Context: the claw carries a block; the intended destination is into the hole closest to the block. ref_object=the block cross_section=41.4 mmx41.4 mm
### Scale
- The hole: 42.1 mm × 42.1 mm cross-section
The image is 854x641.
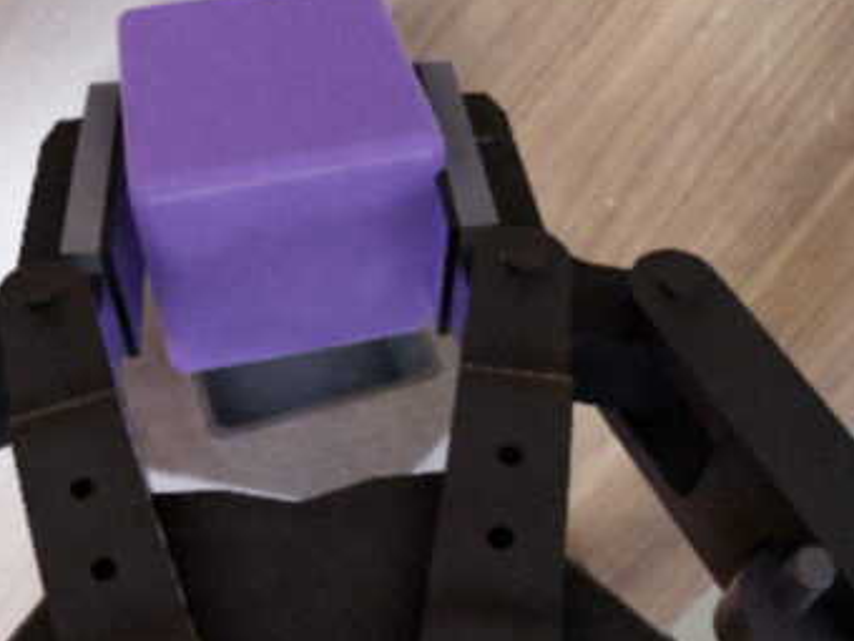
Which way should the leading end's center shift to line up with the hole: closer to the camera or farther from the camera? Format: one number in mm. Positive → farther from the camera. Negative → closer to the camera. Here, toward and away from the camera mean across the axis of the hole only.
+8

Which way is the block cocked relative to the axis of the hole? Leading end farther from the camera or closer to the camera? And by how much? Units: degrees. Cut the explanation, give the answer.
3 degrees closer

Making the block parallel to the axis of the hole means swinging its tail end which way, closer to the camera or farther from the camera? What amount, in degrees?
3 degrees closer

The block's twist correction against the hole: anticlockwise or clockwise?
The twist correction is anticlockwise.

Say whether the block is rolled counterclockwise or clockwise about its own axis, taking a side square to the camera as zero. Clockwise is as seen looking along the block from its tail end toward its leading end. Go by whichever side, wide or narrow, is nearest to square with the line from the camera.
counterclockwise

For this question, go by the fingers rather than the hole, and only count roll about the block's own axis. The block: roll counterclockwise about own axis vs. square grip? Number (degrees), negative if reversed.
+7
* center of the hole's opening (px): [294, 311]
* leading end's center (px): [281, 259]
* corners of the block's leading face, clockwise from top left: [151, 193], [370, 158], [430, 332], [175, 379]
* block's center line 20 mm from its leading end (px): [274, 175]
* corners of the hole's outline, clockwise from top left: [167, 256], [360, 207], [433, 369], [218, 431]
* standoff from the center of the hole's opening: 29 mm
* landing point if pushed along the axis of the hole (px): [287, 348]
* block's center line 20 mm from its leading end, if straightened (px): [276, 180]
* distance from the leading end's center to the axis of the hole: 9 mm
